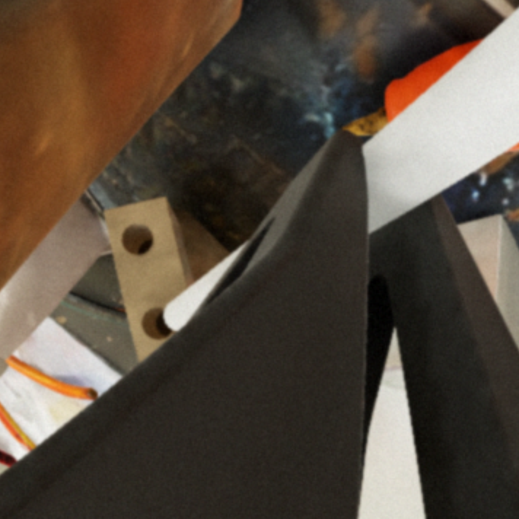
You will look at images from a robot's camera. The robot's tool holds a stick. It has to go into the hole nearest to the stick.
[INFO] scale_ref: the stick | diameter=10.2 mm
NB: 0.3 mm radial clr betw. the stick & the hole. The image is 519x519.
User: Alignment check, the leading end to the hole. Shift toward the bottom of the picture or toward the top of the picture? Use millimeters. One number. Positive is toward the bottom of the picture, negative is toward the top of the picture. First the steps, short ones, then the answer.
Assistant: Leading end at [178, 316], hole at [157, 323]
Gap along the axis ≈ 10.4 mm
Pushed straight in, it lands at [181, 316]
Its miss has a component of 8.3 px toward the top of the picture
Scale that way ≈ 2.92 px/mm
Offset = 8.3 / 2.92 = 2.8 mm
Final answer: 2.8
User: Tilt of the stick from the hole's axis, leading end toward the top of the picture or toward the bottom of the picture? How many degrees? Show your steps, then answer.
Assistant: Leading end at [178, 316]
50 mm back along its center line: [222, 288]
If it were straight, that would be at [161, 313]
The difference has a component of 27.9 px toward the top of the picture
At about 4.15 px/mm, that's 27.9 / 4.15 = 6.7 mm
Its back end leans asin(6.7 / 50) = 8° that way, so its leading end points toward the bottom of the picture
Final answer: down, 8°
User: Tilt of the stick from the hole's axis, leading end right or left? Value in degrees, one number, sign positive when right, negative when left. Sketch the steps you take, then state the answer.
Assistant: Leading end at [178, 316]
50 mm back along its center line: [222, 288]
If it were straight, that would be at [161, 313]
The difference has a component of 60.3 px right
At about 4.21 px/mm, that's 60.3 / 4.21 = 14.3 mm
Its back end leans asin(14.3 / 50) = 17° that way, so its leading end points left
Final answer: -17
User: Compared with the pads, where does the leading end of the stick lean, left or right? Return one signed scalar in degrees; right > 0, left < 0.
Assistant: 0
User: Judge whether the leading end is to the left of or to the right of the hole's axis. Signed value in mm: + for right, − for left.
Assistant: 7.9
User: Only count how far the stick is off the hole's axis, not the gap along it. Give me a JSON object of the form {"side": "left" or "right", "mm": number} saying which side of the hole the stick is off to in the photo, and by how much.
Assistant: {"side": "right", "mm": 7.9}
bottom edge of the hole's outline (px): [157, 339]
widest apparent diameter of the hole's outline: 33 px
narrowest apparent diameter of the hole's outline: 31 px
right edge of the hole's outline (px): [174, 324]
